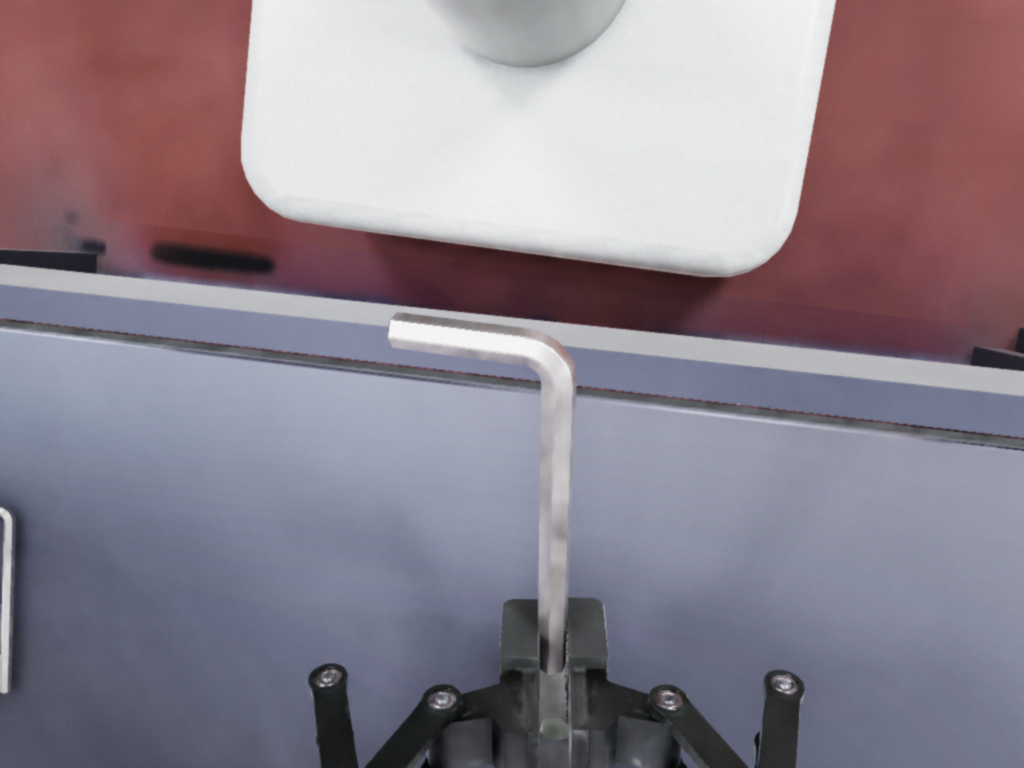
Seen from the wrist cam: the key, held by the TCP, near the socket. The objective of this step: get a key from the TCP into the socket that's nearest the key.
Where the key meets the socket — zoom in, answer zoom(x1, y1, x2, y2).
zoom(410, 408, 770, 768)
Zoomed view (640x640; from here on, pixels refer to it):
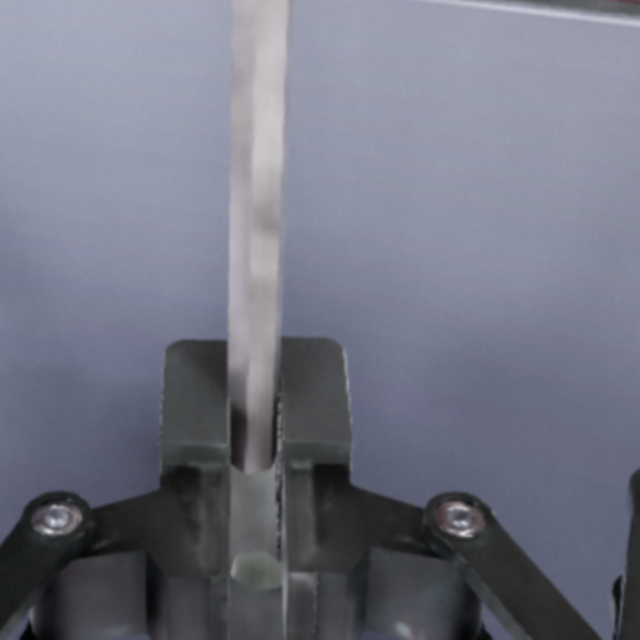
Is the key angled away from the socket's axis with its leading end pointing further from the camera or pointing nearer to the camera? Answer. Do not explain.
further
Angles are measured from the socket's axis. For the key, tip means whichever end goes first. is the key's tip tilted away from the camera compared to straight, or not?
yes
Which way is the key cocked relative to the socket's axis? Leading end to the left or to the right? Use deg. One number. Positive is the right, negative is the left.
2.9
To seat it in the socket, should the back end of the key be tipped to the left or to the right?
right
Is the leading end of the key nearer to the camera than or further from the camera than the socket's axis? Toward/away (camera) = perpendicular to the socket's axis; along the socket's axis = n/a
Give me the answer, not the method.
nearer
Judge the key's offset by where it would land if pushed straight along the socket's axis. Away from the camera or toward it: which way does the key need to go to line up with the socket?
away
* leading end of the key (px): (251, 456)
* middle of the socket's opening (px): (258, 570)
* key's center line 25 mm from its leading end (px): (255, 303)
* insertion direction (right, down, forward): [-0.07, 0.93, 0.35]
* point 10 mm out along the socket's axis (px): (265, 507)
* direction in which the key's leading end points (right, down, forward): [0.01, 0.85, 0.53]
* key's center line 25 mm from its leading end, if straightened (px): (270, 275)
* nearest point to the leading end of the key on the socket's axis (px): (273, 432)
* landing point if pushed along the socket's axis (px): (237, 596)
